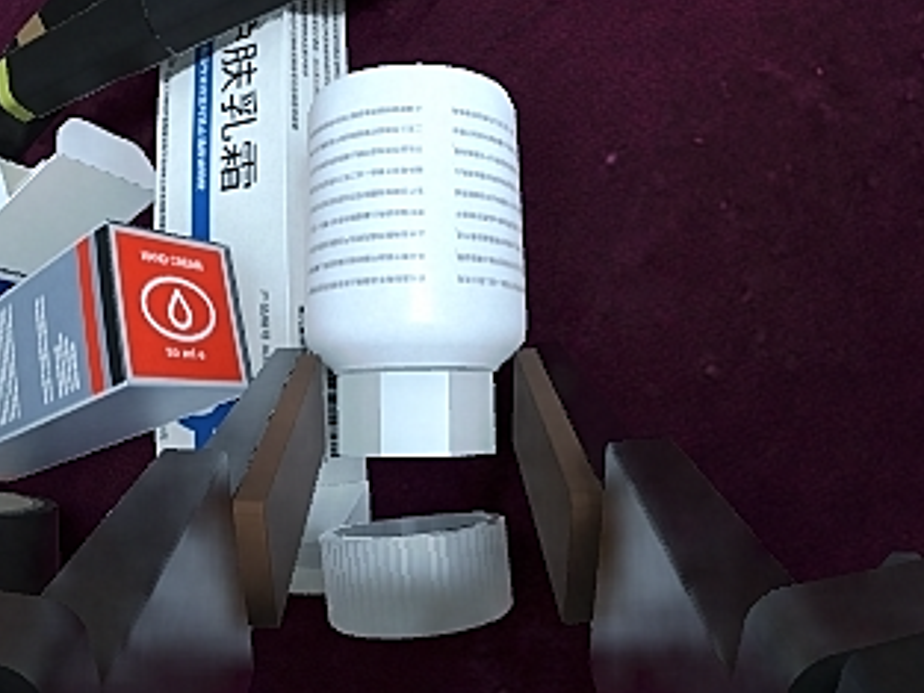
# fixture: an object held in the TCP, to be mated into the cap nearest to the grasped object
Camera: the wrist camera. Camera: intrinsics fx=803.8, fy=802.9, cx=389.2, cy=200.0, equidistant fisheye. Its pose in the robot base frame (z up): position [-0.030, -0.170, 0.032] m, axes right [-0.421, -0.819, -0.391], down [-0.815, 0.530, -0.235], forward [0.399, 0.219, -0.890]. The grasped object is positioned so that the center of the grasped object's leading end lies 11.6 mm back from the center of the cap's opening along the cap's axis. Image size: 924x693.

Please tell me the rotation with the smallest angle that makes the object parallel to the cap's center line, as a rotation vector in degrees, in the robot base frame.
[0, -1, 5]
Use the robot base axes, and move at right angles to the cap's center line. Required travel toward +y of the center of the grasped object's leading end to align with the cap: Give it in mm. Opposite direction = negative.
5.0
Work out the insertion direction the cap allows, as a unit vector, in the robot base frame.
[-0.93, 0.36, 0.00]
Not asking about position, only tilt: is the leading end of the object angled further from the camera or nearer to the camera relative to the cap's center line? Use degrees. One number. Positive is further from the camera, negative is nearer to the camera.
1
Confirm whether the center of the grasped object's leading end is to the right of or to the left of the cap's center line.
Right
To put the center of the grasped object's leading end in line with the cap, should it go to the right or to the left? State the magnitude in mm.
Left, 1.9 mm
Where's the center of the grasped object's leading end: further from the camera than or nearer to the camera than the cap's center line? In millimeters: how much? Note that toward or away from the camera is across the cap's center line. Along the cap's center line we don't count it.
Can't tell exactly from this view: probably between 22.0 mm nearer and 3.0 mm nearer. I'd look again from closer, or from another side.
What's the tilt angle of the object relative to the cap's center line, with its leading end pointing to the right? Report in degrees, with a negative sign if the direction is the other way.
-5
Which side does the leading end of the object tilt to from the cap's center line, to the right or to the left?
Left
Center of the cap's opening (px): (412, 525)
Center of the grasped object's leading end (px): (417, 454)
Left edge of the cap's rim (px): (332, 532)
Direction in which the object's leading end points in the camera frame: [0.01, 0.96, -0.28]
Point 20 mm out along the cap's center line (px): (399, 402)
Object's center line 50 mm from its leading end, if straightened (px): (384, 137)
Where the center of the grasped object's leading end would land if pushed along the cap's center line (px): (425, 530)
